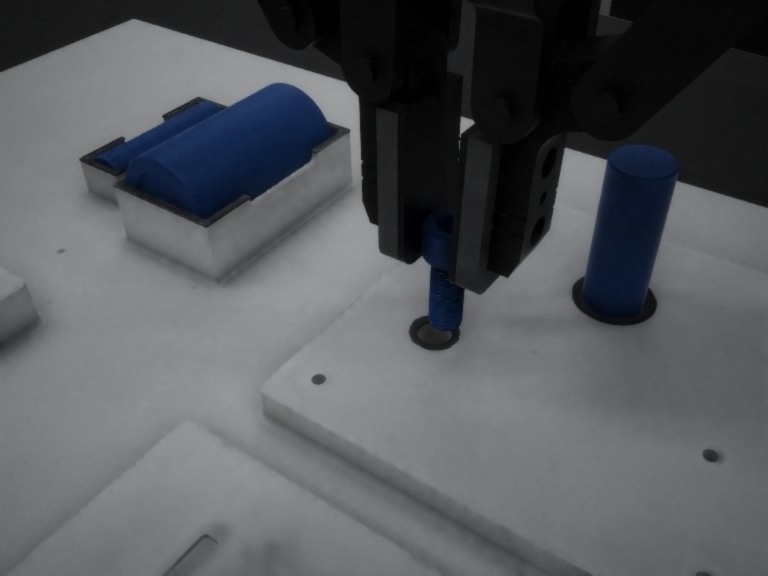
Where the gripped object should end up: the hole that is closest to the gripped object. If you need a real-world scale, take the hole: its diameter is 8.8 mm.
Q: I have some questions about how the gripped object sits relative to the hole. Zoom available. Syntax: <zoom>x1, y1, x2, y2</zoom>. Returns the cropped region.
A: <zoom>330, 220, 530, 420</zoom>
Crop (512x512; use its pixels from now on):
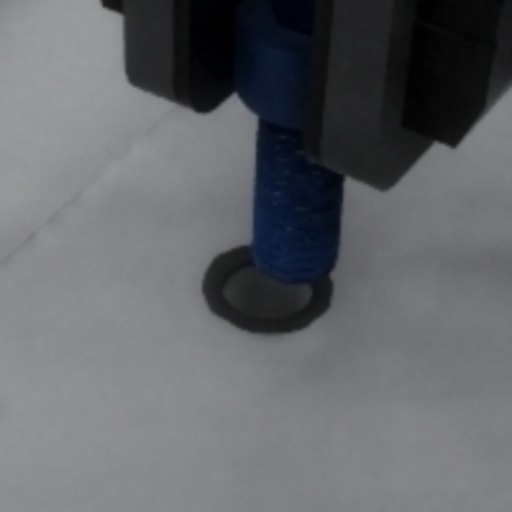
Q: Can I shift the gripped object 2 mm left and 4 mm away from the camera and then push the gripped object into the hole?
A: Yes. It's already straight, so go ahead.
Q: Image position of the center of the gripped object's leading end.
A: (294, 257)
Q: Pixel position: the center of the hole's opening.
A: (267, 287)
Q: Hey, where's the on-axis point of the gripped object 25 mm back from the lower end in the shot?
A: (306, 43)
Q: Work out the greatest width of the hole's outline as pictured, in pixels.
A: 90 px
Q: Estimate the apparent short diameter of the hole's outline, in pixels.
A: 61 px
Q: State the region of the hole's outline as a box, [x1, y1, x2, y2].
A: [222, 257, 312, 318]
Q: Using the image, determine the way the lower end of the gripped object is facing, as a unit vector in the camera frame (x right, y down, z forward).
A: [0.01, 0.76, 0.65]
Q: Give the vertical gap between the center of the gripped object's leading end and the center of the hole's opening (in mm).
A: 7 mm
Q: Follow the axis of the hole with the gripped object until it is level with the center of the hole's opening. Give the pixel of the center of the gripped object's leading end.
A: (291, 315)
